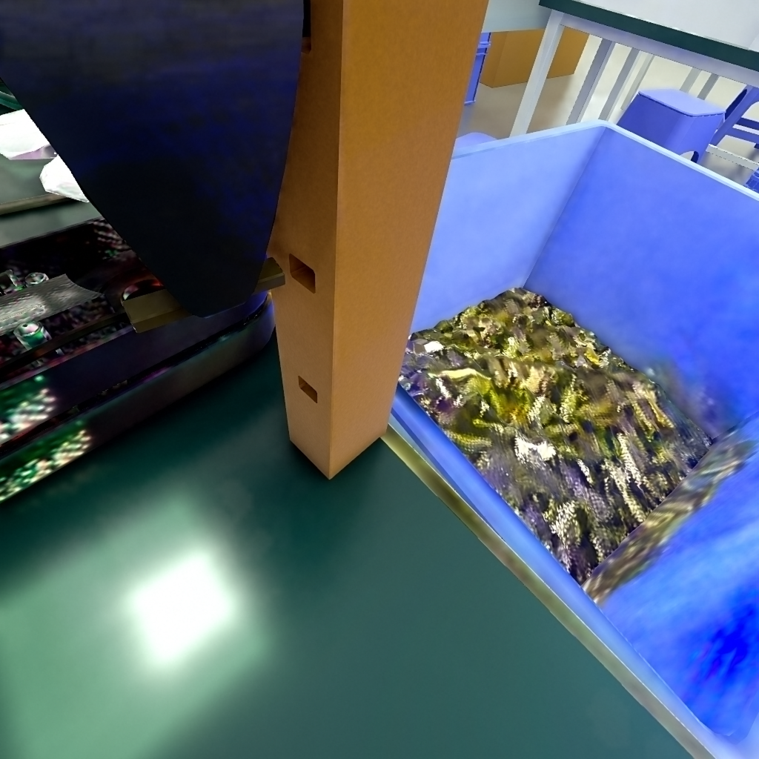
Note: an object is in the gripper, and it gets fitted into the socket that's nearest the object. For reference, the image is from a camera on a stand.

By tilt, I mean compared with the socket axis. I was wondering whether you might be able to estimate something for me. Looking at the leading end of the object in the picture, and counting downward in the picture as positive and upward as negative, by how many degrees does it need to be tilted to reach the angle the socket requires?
-7°
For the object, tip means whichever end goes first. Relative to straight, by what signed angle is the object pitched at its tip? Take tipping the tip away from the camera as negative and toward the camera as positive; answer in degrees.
+9°
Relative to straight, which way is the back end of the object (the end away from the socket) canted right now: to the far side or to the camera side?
Far side
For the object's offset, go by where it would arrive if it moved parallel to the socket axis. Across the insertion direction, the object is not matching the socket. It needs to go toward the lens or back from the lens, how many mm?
Back from the lens, 1.6 mm.
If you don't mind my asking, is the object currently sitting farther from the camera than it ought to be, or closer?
closer
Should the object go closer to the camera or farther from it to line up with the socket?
Farther
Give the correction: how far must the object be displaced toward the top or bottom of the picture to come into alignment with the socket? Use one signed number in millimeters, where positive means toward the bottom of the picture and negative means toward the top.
+2.6 mm
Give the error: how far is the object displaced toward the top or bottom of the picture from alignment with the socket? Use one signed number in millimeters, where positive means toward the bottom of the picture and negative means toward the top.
-2.6 mm
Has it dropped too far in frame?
No
